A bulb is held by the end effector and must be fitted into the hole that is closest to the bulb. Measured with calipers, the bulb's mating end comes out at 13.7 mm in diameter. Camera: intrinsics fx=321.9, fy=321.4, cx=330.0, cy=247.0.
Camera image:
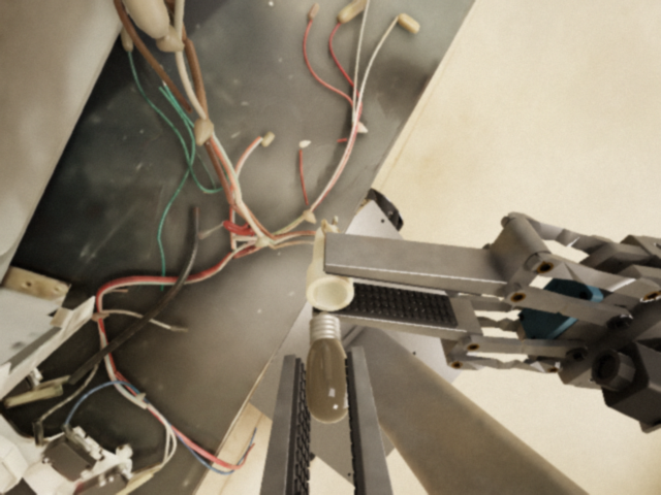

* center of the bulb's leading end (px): [323, 313]
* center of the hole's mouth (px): [329, 295]
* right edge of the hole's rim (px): [347, 295]
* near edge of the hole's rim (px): [329, 282]
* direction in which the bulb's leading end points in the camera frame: [-0.07, -0.71, 0.70]
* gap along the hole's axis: 1.6 mm
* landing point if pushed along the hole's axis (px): [323, 310]
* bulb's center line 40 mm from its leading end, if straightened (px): [323, 398]
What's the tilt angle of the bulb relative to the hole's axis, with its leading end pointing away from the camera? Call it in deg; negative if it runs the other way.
-9
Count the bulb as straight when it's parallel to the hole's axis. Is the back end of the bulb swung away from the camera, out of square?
Yes
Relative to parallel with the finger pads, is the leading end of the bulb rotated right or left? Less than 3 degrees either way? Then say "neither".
neither
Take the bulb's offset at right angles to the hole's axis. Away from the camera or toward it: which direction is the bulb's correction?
Toward the camera.
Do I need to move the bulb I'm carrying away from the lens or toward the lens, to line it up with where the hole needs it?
I need to move it toward the lens.
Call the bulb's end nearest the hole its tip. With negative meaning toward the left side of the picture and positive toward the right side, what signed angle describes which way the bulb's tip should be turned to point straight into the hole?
+3°
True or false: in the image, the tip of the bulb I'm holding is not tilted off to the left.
False
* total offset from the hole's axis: 10.4 mm
